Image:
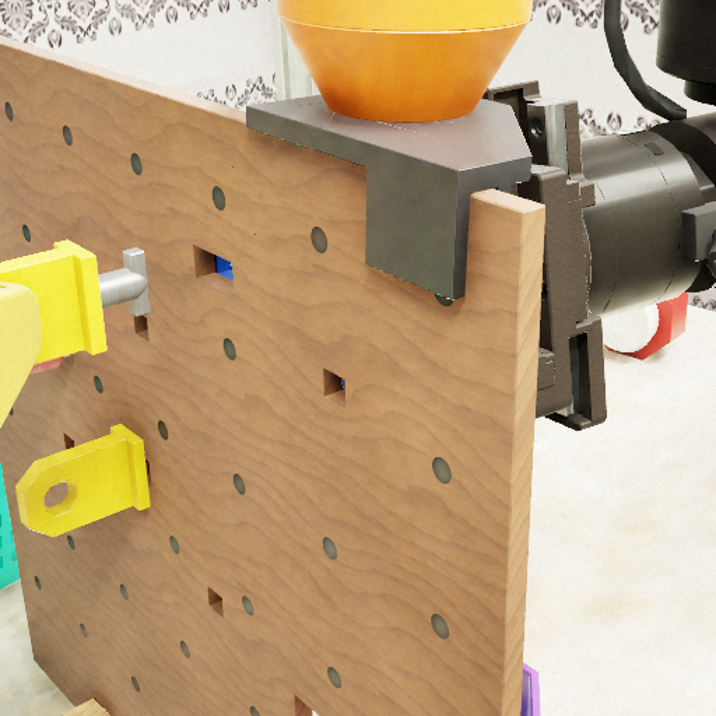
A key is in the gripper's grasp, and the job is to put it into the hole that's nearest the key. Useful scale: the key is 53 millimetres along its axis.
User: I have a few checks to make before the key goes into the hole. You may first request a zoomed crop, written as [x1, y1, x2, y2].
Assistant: [0, 70, 340, 410]
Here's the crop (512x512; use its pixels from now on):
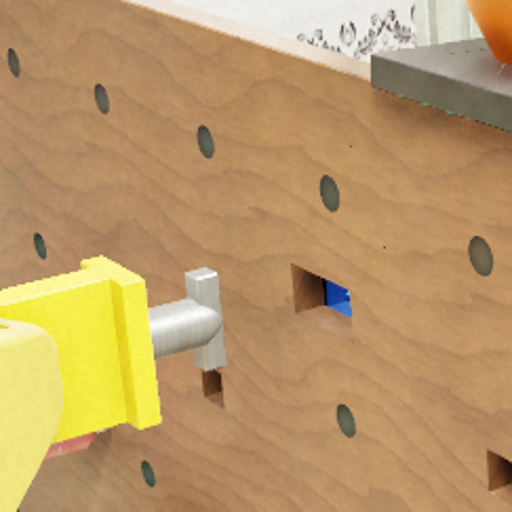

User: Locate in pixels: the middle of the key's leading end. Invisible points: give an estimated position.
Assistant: (217, 316)

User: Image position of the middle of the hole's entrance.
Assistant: (321, 302)

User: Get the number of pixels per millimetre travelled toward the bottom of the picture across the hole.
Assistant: 6.0

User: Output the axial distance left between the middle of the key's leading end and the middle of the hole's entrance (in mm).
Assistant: 19.5 mm

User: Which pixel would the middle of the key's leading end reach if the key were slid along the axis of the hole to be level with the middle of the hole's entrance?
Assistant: (320, 288)

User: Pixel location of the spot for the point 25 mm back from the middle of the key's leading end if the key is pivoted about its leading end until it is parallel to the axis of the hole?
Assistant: (72, 356)

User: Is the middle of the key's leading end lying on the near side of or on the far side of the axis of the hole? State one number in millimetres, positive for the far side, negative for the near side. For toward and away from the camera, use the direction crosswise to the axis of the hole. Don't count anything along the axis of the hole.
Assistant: -0.8

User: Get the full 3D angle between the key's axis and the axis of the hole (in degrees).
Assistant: 1°
